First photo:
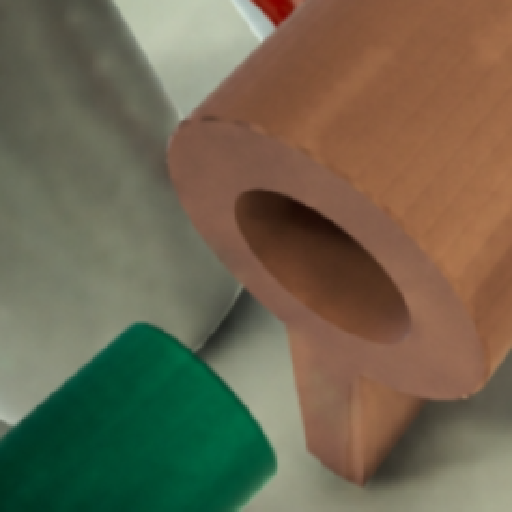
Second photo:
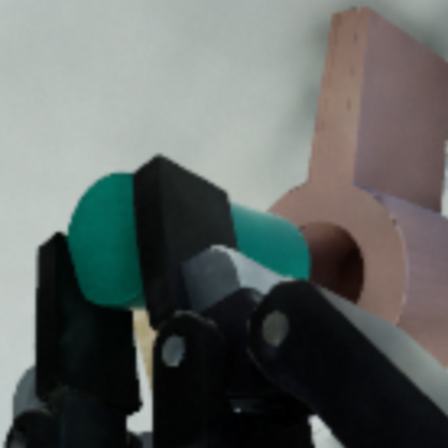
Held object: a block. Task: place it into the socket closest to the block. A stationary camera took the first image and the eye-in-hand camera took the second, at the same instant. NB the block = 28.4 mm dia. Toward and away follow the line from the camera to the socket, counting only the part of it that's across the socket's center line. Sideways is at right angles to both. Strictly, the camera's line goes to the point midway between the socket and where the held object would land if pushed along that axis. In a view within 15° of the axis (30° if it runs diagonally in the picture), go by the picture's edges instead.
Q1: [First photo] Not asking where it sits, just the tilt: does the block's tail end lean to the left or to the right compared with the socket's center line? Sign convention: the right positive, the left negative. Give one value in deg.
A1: -7
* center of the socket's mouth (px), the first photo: (321, 269)
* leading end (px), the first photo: (207, 397)
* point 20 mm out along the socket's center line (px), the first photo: (233, 372)
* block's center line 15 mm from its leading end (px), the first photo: (121, 476)
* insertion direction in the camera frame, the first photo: [0.54, -0.68, 0.50]
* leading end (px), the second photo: (265, 266)
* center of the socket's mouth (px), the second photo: (316, 274)
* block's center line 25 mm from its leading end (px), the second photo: (211, 256)
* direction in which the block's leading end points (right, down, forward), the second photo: [0.62, 0.16, 0.76]
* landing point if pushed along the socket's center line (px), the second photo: (317, 275)
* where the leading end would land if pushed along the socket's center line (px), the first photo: (319, 266)
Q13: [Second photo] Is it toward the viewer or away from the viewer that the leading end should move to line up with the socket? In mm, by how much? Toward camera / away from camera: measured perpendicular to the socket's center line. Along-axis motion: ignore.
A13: 0.4 mm away
